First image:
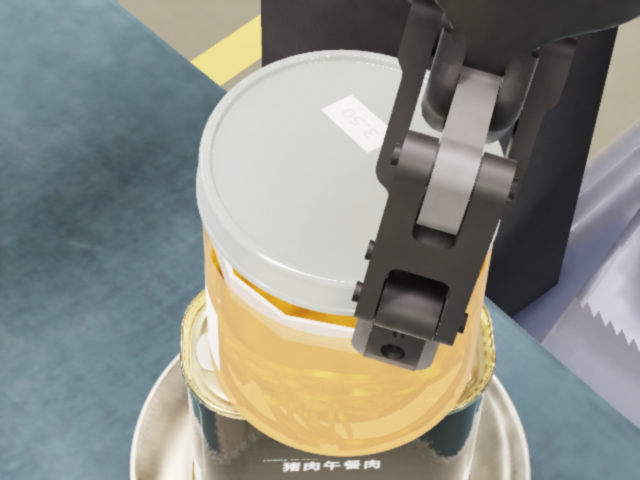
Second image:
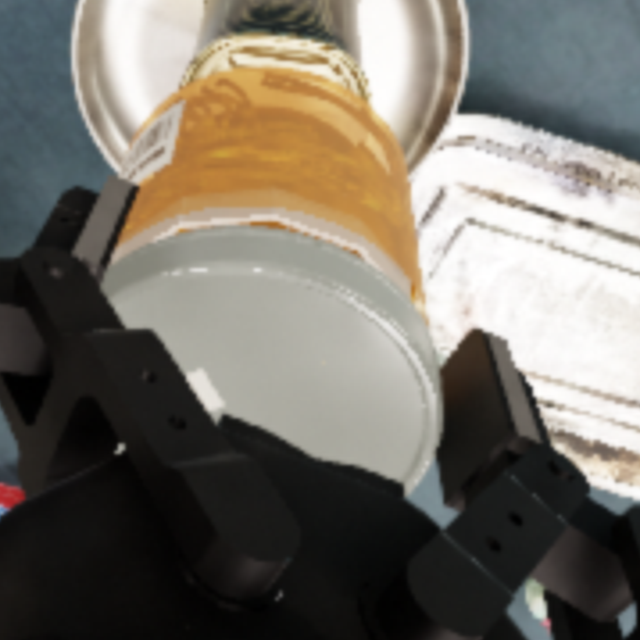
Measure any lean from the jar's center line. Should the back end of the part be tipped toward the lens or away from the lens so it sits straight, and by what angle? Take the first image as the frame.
Toward the lens, 2°

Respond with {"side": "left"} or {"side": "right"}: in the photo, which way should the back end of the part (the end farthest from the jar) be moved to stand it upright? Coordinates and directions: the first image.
{"side": "left"}
